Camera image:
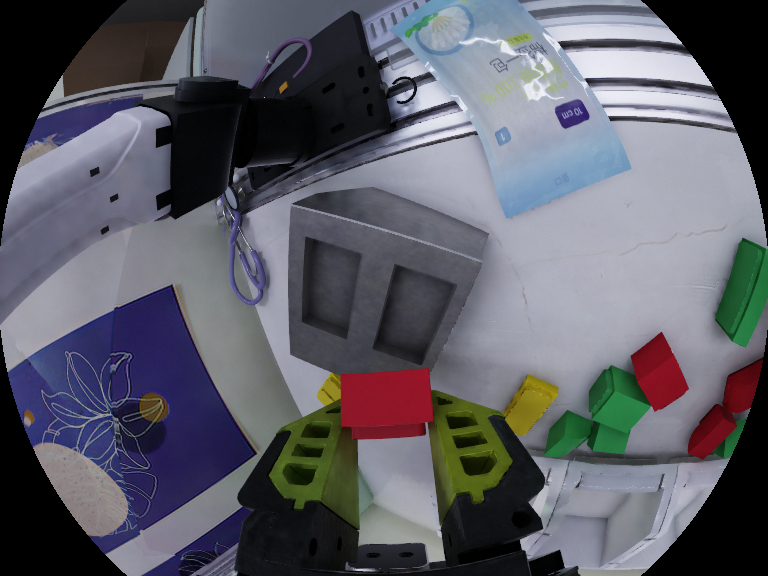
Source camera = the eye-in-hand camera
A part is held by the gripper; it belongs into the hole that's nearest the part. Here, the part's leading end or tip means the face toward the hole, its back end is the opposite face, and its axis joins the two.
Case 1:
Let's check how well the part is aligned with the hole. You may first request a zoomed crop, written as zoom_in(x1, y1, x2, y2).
zoom_in(260, 190, 600, 530)
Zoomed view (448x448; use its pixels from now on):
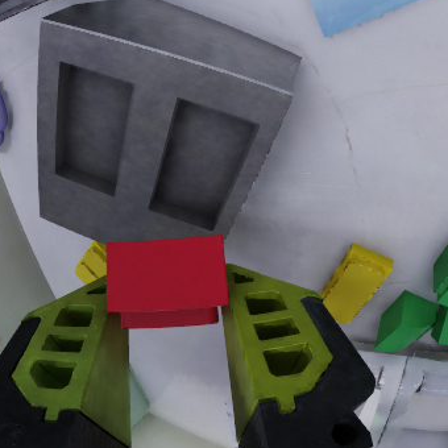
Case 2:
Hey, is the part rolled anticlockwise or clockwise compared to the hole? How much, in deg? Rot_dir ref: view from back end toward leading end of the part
anticlockwise, 14°
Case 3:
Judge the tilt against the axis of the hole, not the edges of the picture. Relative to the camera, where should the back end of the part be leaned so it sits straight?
Toward the camera
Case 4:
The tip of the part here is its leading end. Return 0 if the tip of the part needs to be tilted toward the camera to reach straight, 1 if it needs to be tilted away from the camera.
1
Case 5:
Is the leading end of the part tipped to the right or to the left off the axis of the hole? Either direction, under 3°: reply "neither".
left
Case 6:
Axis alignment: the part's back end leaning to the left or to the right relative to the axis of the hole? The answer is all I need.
right
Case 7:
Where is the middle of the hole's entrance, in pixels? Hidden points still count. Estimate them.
(197, 172)
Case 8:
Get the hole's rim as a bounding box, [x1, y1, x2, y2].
[147, 97, 260, 231]
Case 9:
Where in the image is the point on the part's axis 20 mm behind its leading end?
(174, 311)
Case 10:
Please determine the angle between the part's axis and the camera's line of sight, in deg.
81°
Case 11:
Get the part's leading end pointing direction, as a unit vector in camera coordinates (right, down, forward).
[-0.06, -0.87, 0.49]
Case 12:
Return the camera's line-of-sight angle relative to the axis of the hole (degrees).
38°
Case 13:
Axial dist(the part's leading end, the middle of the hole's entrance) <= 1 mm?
no
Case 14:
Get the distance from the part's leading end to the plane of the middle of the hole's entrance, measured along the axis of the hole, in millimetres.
50.9 mm
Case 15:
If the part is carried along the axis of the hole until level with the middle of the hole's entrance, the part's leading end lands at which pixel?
(198, 173)
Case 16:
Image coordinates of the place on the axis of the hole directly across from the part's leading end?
(170, 256)
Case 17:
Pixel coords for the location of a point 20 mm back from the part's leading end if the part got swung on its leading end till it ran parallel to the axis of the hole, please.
(155, 302)
